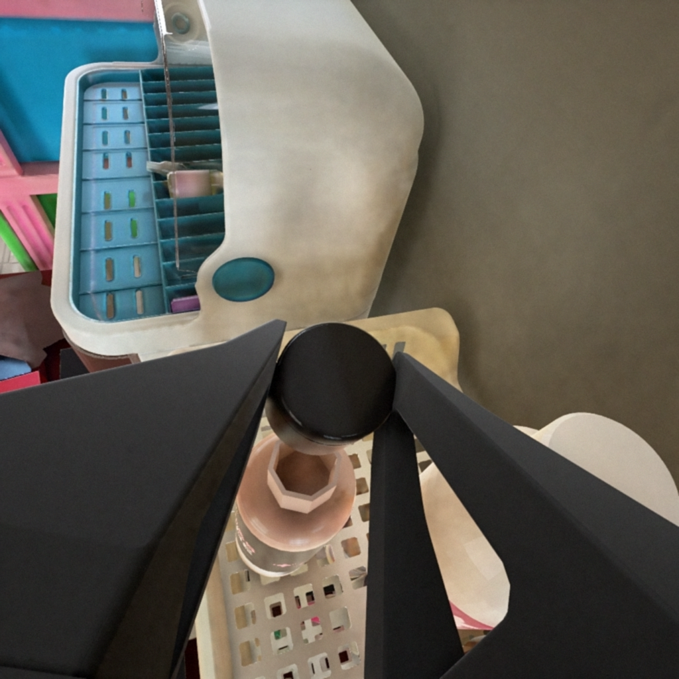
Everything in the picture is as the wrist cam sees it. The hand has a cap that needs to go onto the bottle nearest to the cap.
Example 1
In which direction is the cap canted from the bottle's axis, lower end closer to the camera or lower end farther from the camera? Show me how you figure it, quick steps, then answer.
Lower end at [317, 400]
10 mm back along its center line: [325, 389]
If it were straight, that would be at [322, 381]
The difference has a component of 6.4 px closer to the camera
At about 3.88 px/mm, that's 6.4 / 3.88 = 1.6 mm
Its tail end leans asin(1.6 / 10) = 9° that way, so its lower end points farther from the camera
Final answer: Farther
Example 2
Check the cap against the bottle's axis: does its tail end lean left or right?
Right
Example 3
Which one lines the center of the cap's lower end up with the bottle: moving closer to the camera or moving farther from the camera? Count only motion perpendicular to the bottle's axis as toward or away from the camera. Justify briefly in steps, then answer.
Lower end at [317, 400], bottle at [305, 462]
Gap along the axis ≈ 26.6 mm
Pushed straight on, it lands at [308, 438]
Its miss has a component of 24.0 px farther from the camera
Scale that way ≈ 3.3 px/mm
Offset = 24.0 / 3.3 = 7.3 mm
Final answer: Closer
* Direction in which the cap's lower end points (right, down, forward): [-0.23, 0.38, 0.90]
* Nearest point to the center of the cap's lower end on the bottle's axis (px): [314, 428]
